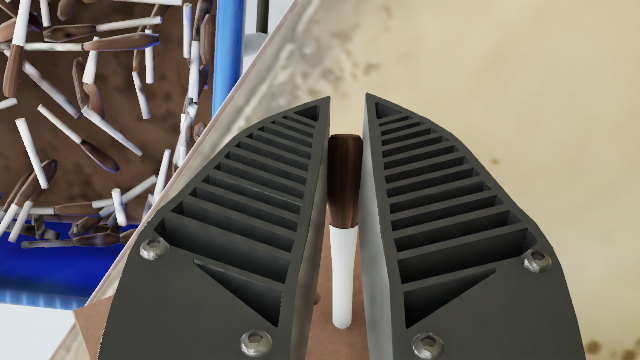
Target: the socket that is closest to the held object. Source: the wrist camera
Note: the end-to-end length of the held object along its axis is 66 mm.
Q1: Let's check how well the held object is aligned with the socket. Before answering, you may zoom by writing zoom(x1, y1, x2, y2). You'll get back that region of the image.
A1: zoom(270, 190, 440, 360)
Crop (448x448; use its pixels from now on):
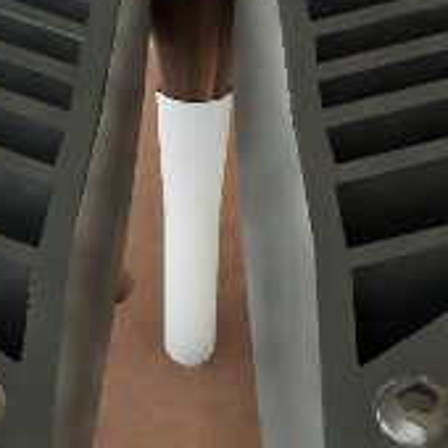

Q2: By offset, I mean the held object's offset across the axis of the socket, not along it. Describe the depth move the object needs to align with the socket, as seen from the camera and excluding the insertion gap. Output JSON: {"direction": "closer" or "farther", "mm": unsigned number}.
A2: {"direction": "farther", "mm": 8.3}

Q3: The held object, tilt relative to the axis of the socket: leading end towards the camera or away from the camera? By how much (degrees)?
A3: away, 7°

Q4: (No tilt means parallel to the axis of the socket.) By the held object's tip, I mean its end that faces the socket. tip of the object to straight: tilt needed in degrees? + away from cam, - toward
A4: -7°
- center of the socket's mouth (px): (101, 284)
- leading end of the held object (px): (189, 344)
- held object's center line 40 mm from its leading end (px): (193, 87)
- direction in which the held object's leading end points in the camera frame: [0.02, 0.64, 0.77]
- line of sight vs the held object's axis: 29°
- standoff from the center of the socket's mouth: 1.0 mm
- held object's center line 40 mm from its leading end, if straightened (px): (184, 40)
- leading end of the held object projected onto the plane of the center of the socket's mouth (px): (189, 351)
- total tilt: 7°
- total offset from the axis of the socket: 11.6 mm
